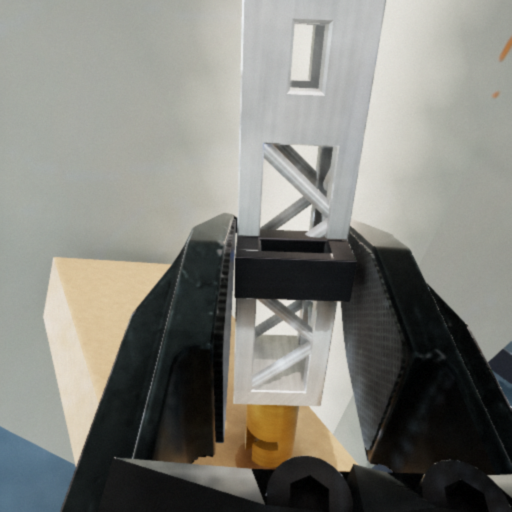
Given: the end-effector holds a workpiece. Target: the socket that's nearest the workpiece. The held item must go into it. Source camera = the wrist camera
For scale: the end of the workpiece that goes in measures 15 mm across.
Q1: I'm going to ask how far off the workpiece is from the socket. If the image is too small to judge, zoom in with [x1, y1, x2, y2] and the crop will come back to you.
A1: [180, 242, 450, 512]
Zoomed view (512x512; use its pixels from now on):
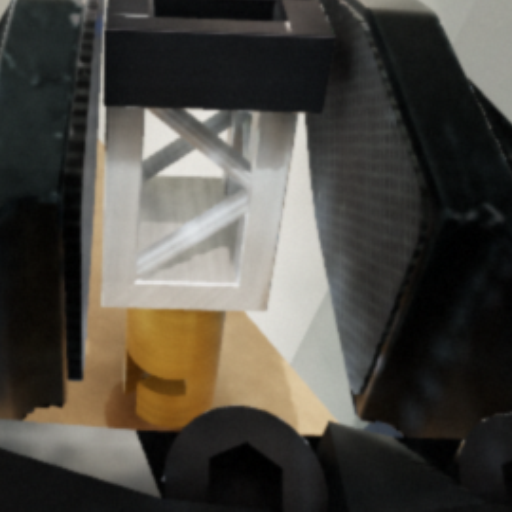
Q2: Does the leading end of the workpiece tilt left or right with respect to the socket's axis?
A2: right
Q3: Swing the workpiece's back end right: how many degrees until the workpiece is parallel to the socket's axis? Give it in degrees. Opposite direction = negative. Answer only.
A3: 11
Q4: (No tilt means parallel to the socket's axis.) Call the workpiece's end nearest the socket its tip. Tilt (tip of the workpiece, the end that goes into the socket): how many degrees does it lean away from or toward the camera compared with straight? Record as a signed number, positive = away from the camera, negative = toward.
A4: 14°
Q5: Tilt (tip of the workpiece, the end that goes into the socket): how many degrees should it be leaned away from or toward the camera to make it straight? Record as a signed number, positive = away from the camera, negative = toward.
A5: -14°
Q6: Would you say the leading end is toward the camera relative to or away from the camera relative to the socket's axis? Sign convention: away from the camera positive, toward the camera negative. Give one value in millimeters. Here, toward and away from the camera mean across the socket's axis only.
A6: 2
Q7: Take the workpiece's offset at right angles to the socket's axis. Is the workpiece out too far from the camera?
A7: Yes
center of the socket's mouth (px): [159, 421]
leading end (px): [169, 388]
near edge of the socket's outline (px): [141, 463]
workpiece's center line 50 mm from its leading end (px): [190, 138]
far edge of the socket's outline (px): [174, 385]
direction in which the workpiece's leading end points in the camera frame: [-0.04, 0.88, 0.48]
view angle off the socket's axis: 47°
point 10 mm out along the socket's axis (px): [178, 374]
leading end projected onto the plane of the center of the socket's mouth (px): [159, 411]
